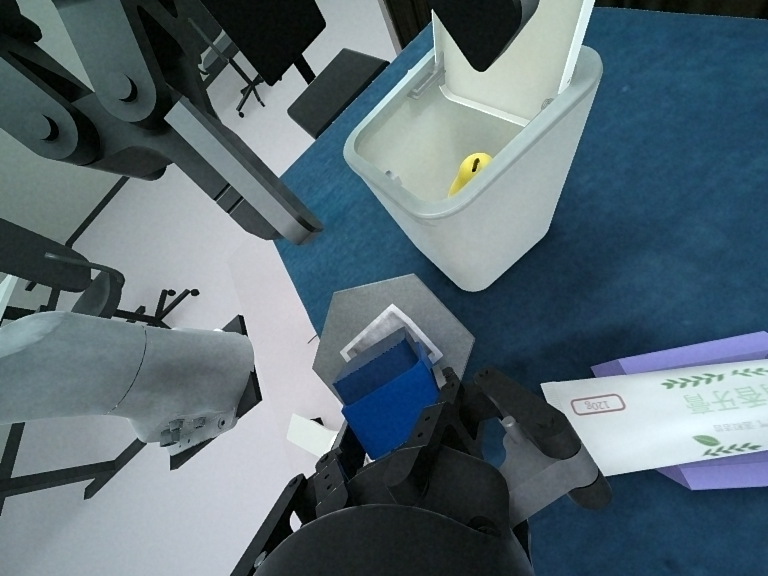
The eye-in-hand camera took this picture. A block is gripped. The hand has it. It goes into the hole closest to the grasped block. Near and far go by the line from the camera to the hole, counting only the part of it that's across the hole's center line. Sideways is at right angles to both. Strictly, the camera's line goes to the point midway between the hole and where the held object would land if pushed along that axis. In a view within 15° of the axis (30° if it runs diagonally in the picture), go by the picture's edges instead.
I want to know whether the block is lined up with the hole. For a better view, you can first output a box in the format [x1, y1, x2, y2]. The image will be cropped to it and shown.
[300, 270, 510, 480]
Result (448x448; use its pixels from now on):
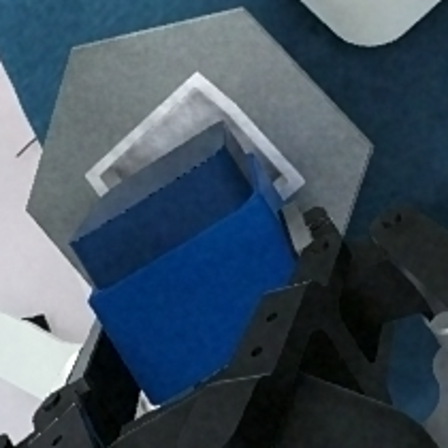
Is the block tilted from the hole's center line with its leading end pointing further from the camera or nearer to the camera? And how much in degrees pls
Further, 2.8°
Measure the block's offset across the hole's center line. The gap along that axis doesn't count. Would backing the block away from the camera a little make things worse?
Yes
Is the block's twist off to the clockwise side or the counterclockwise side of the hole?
clockwise
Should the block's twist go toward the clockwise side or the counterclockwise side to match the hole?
counterclockwise
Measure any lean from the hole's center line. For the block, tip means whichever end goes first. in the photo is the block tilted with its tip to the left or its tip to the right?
left
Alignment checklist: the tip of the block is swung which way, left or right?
left
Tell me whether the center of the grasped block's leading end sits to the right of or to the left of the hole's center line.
Right
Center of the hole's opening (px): (189, 180)
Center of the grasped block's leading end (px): (199, 211)
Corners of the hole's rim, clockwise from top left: (95, 179), (199, 82), (289, 181), (179, 276)
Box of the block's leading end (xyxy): [117, 124, 299, 301]
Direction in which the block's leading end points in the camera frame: [0.08, -0.01, 1.00]
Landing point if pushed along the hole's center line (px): (204, 198)
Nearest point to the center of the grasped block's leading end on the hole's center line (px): (183, 191)
